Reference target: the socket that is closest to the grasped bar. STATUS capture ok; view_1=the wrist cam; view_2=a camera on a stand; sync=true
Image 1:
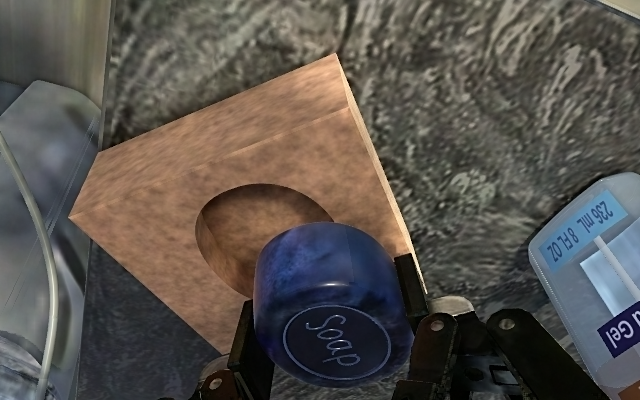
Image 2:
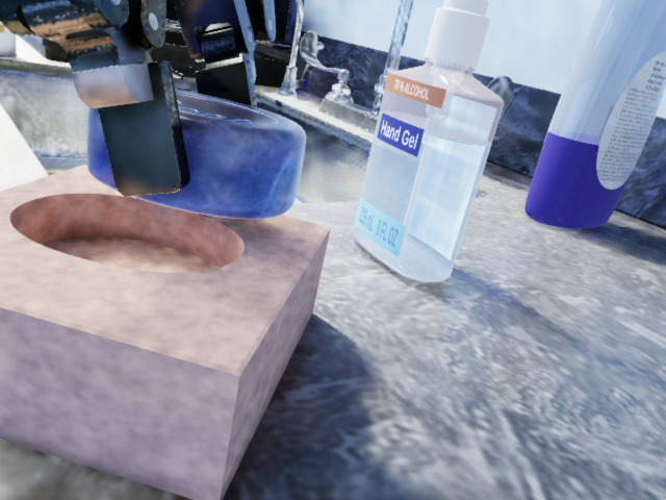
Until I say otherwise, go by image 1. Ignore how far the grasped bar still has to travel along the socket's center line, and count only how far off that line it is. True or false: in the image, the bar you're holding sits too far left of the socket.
False
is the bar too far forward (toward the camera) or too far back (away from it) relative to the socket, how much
too far back, 4.9 mm
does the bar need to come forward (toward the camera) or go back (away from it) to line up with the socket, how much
forward, 4.9 mm
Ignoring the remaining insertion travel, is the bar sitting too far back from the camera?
Yes.
